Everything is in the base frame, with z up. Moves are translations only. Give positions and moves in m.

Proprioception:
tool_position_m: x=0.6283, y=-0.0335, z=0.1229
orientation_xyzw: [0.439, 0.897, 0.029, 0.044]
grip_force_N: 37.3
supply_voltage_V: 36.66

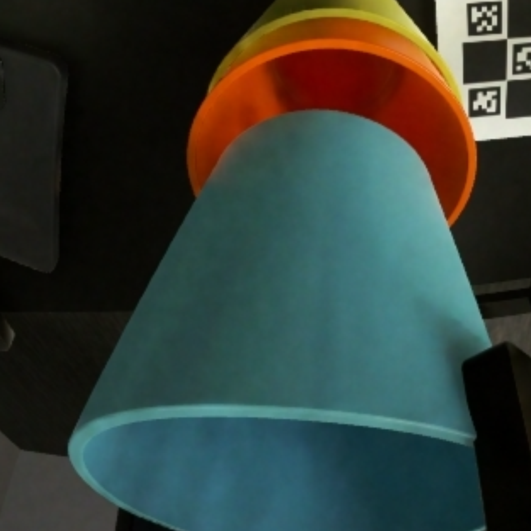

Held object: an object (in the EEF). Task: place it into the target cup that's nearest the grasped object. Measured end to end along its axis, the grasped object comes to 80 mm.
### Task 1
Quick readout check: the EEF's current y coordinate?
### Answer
-0.0335 m
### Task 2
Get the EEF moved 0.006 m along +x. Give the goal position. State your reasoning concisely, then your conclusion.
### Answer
Now at x=0.6283, y=-0.0335, z=0.1229
Move by x=0.0060, y=0.0000, z=0.0000
x: 0.6283 + 0.0060 = 0.6343
y: -0.0335 + 0.0000 = -0.0335
z: 0.1229 + 0.0000 = 0.1229
=> x=0.6343, y=-0.0335, z=0.1229
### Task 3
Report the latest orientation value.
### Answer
[0.439, 0.897, 0.029, 0.044]
